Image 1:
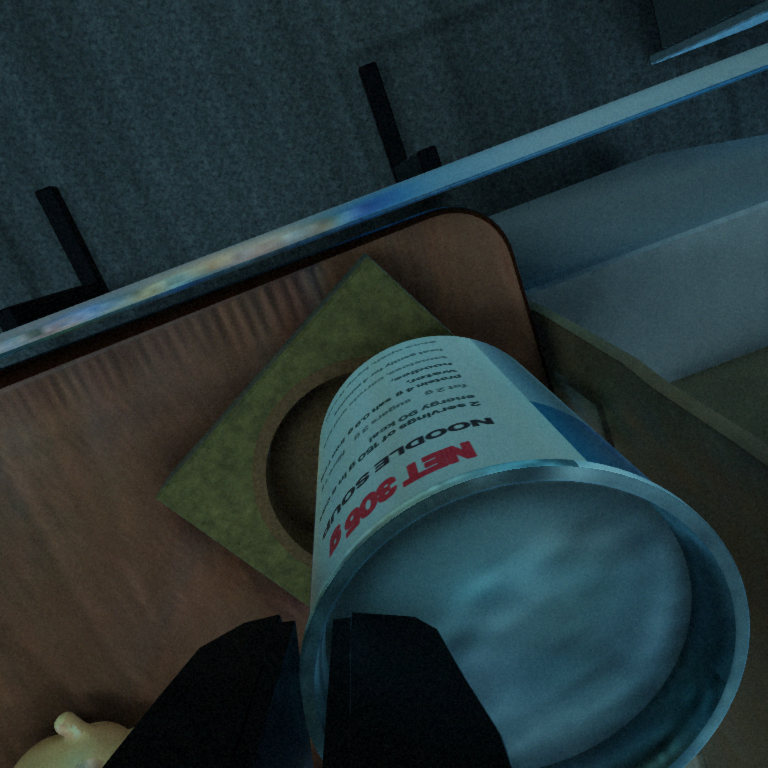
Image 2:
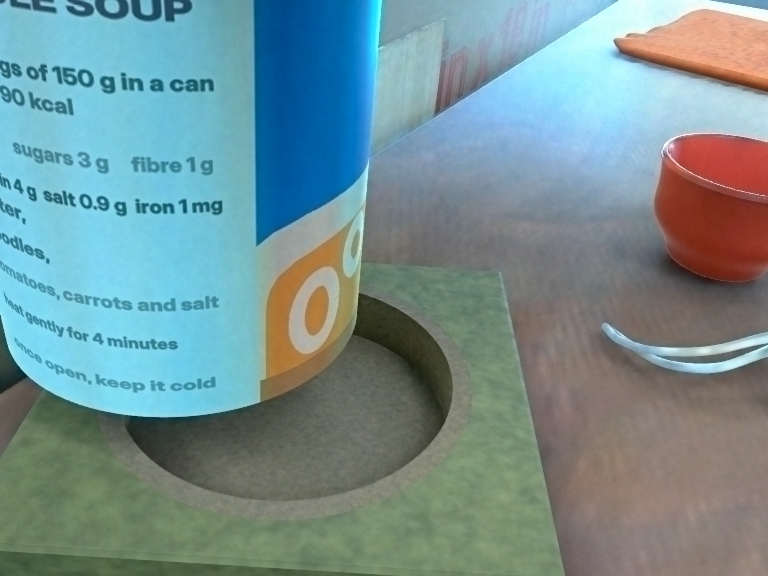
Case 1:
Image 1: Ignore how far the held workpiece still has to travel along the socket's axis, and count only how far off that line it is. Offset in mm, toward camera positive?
7.4 mm

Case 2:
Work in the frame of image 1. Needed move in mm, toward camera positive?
-7.4 mm

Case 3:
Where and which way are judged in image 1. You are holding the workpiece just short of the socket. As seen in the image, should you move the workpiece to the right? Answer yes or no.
No
